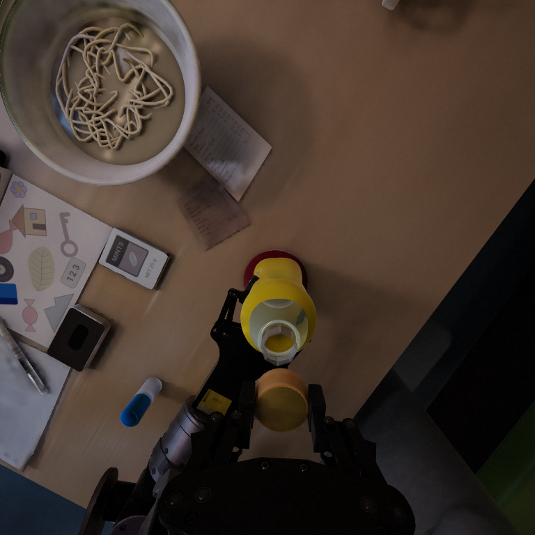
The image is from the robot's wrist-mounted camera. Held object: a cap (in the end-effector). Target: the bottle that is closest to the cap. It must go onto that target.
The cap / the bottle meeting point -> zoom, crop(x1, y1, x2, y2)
crop(190, 300, 330, 440)
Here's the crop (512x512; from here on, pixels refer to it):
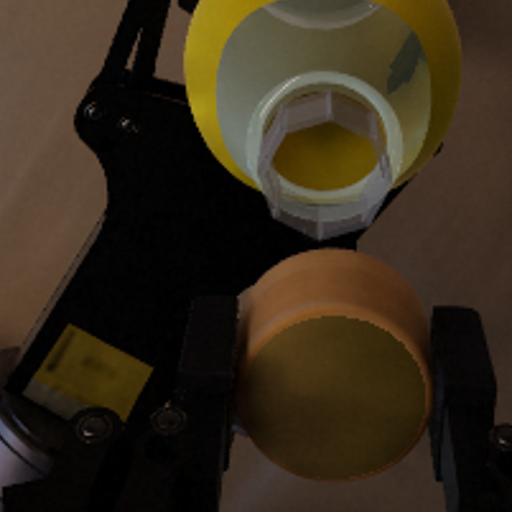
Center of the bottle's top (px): [325, 177]
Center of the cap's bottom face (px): [332, 334]
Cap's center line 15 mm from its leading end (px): [334, 393]
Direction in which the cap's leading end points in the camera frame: [0.03, -0.19, 0.98]
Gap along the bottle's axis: 31.4 mm
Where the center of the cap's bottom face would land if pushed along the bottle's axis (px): [329, 239]
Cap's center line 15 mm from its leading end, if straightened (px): [334, 391]

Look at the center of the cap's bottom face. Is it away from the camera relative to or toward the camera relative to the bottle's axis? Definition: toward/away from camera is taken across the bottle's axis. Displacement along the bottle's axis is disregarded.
Away

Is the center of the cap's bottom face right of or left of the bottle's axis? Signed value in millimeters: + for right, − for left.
0.4
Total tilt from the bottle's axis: 1°
